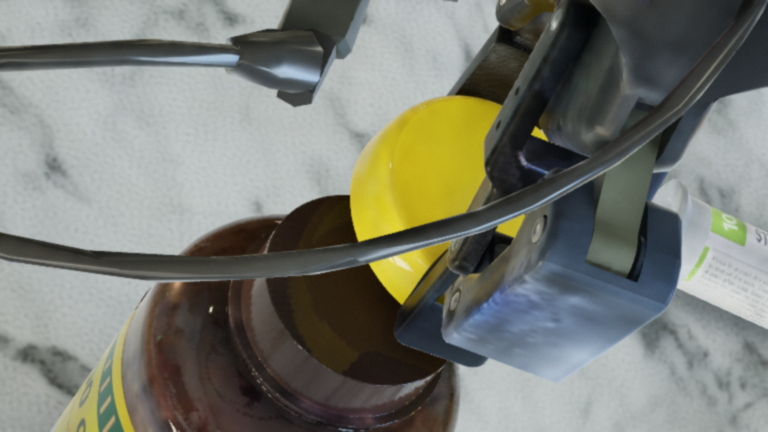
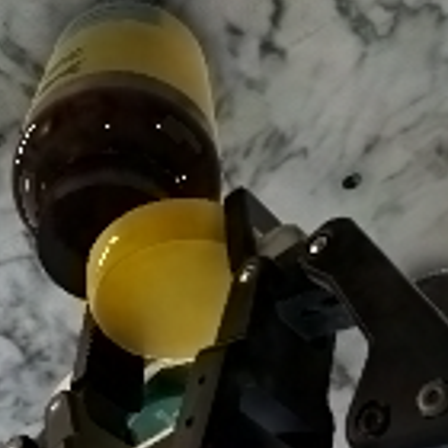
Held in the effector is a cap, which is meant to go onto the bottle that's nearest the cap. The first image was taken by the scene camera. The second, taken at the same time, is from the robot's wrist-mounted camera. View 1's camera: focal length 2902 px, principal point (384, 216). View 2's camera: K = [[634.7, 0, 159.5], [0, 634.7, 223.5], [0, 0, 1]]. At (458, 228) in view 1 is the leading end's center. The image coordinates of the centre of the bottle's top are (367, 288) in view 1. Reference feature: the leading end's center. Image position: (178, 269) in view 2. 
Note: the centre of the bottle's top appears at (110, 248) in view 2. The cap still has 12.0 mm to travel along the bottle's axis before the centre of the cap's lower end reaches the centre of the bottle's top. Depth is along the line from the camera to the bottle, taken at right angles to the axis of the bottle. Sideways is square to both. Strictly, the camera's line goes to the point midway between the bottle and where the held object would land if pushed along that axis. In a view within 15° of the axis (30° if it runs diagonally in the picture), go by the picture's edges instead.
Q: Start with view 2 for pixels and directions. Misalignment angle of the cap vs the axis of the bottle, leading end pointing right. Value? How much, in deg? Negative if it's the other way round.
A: -4
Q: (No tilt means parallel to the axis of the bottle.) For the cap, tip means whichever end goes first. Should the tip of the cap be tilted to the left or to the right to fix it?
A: The tip should be tilted to the right.
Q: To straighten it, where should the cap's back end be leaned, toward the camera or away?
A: It should be leaned toward the camera.
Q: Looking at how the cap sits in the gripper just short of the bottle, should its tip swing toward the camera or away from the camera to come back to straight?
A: Its tip should swing 6° away from the camera.
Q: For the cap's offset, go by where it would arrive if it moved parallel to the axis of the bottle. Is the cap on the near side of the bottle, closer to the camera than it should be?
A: Yes
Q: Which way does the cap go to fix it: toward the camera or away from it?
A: Away from the camera, 1.7 mm.
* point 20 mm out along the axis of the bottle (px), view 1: (402, 245)
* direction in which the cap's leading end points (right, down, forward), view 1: [-0.49, 0.43, 0.76]
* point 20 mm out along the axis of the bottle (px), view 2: (106, 288)
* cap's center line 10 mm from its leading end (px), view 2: (181, 292)
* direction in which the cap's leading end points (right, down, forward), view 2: [-0.07, -0.64, 0.77]
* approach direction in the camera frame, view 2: [0.00, -0.56, 0.83]
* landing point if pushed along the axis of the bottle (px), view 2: (177, 246)
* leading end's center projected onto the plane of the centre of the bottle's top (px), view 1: (436, 253)
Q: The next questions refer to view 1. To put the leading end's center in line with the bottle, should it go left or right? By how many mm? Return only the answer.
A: 7.3 mm left
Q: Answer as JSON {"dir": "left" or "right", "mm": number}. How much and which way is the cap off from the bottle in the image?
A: {"dir": "right", "mm": 7.3}
